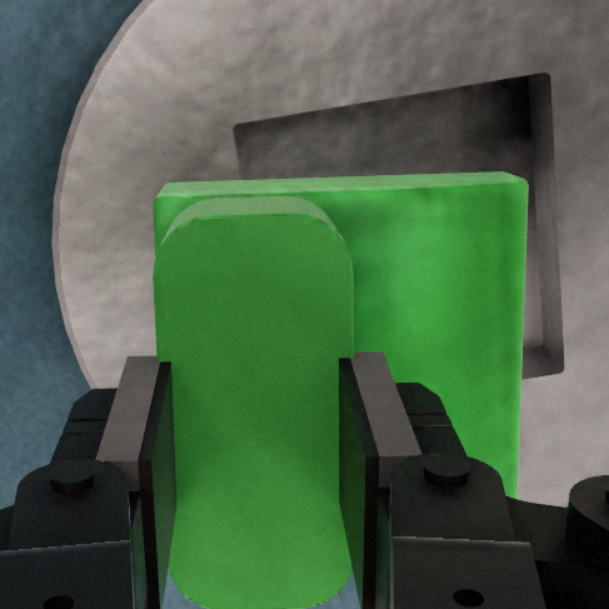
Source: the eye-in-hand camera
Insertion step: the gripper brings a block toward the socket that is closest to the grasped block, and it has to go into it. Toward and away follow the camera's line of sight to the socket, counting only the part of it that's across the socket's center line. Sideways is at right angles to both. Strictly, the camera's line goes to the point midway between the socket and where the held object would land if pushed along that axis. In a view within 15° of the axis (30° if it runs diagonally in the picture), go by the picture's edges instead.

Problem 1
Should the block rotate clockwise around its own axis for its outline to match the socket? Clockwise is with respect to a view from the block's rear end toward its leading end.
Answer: no
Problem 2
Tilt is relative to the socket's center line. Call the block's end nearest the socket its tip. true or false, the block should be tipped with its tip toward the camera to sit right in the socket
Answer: true
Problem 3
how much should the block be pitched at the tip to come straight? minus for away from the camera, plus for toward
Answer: +8°
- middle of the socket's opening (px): (406, 255)
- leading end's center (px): (336, 348)
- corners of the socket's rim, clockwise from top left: (231, 123), (550, 71), (564, 373), (278, 418)
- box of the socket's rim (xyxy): [231, 71, 564, 418]
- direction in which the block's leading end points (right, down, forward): [0.00, -0.24, 0.97]
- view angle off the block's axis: 15°
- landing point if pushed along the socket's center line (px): (318, 289)
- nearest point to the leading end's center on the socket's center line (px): (439, 309)
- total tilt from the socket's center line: 8°
